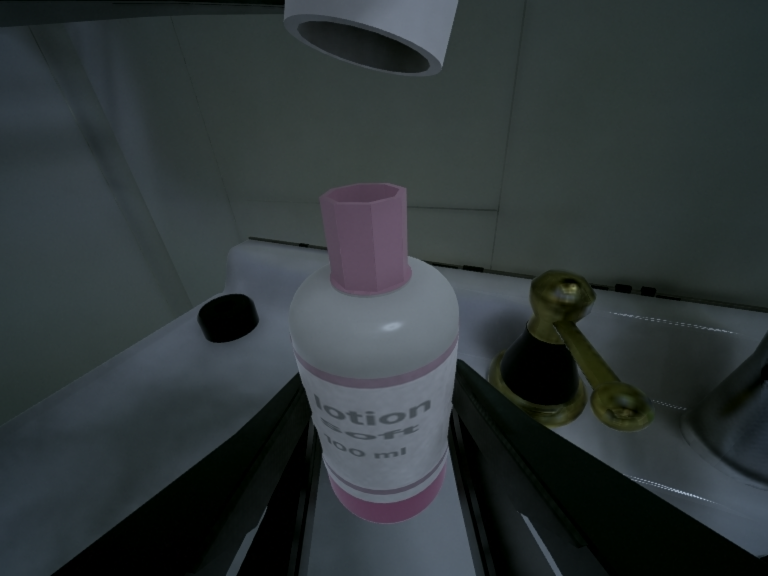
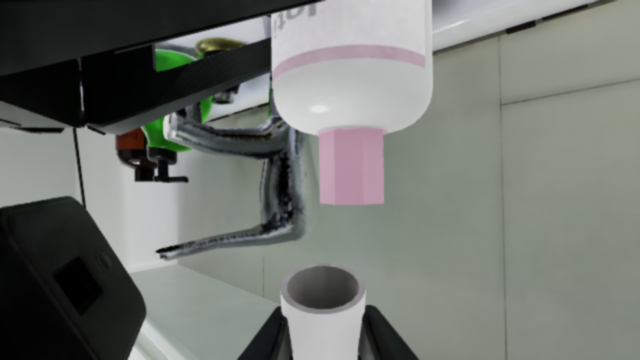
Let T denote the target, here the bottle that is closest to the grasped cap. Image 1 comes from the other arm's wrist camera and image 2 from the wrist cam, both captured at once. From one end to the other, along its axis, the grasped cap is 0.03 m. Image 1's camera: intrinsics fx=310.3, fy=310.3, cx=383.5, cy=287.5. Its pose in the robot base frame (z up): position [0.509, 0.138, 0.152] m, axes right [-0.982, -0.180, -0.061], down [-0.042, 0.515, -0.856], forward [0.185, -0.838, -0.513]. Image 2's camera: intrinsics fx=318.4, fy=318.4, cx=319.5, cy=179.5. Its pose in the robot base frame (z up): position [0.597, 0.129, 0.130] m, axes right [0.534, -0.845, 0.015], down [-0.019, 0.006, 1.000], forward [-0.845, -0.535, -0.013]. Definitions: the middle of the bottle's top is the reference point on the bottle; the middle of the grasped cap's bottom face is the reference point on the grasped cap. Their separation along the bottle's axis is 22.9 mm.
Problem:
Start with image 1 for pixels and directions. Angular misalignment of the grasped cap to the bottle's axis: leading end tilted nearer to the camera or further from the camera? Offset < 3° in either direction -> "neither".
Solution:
nearer

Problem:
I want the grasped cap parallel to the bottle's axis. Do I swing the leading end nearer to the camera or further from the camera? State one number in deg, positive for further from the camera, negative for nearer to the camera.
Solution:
+5

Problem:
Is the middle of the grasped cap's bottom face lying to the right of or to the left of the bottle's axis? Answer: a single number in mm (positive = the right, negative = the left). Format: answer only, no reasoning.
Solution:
+2.6

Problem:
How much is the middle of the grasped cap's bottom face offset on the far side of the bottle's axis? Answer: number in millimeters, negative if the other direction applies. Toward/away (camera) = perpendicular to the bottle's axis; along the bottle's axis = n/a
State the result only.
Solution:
-8.4

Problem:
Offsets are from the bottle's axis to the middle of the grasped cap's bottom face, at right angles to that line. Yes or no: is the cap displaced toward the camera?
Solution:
Yes

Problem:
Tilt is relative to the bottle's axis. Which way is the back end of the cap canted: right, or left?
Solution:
It's canted right.
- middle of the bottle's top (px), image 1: (362, 192)
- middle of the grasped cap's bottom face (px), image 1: (365, 51)
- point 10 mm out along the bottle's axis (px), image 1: (357, 140)
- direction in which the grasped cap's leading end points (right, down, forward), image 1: [-0.21, 0.89, 0.41]
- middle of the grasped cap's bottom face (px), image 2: (322, 285)
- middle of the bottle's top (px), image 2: (352, 202)
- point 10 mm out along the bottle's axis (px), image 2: (353, 238)
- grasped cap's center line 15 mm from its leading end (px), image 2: (323, 329)
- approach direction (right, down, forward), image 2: [-0.02, -1.00, 0.01]
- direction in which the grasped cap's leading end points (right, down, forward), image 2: [-0.01, -0.96, -0.28]
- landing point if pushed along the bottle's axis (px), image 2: (321, 203)
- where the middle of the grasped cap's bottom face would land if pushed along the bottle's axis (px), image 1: (376, 202)
